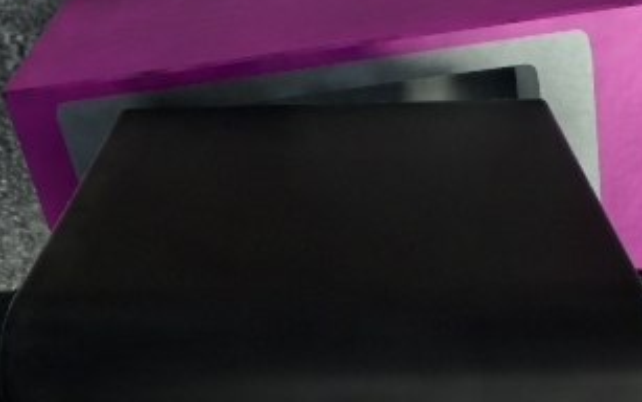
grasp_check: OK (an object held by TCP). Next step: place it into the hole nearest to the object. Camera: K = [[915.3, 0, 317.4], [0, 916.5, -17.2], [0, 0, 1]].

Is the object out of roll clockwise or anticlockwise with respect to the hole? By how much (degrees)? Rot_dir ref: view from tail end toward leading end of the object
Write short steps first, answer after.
Across its leading end, its midline runs from [131, 213] to [546, 205]
Matched to the hole, that would run from [135, 236] to [545, 181]
So it's rolled about 7° clockwise
=> clockwise, 7°
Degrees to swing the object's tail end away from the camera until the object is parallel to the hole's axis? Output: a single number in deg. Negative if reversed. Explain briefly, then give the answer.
If it were straight, the object would be seen about 37° from end-on
It's seen about 30° from end-on
Its tail end leans 37 - 30 = 7° nearer to the camera, so its leading end points further from the camera
=> +7
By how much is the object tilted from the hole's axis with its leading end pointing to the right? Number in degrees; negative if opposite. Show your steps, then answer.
Leading end at [337, 209]
30 mm back along its center line: [334, 319]
If it were straight, that would be at [336, 341]
The difference has a component of 2.1 px to the left
At about 7.17 px/mm, that's 2.1 / 7.17 = 0.3 mm
Its tail end leans asin(0.3 / 30) = 1° that way, so its leading end points to the right
=> +1
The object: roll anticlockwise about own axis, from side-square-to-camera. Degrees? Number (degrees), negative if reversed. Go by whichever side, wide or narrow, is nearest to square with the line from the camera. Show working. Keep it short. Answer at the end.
Across its leading end, its midline runs from [131, 213] to [546, 205]
Square to the camera, that would run from [130, 203] to [545, 216]
So it's rolled about 3° anticlockwise
=> +3
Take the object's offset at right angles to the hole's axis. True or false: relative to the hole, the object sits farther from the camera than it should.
True
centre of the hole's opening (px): [339, 193]
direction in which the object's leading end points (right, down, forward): [0.03, -0.27, 0.96]
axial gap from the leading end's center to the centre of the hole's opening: 3.6 mm
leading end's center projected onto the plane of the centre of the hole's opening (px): [337, 197]
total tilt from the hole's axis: 7°
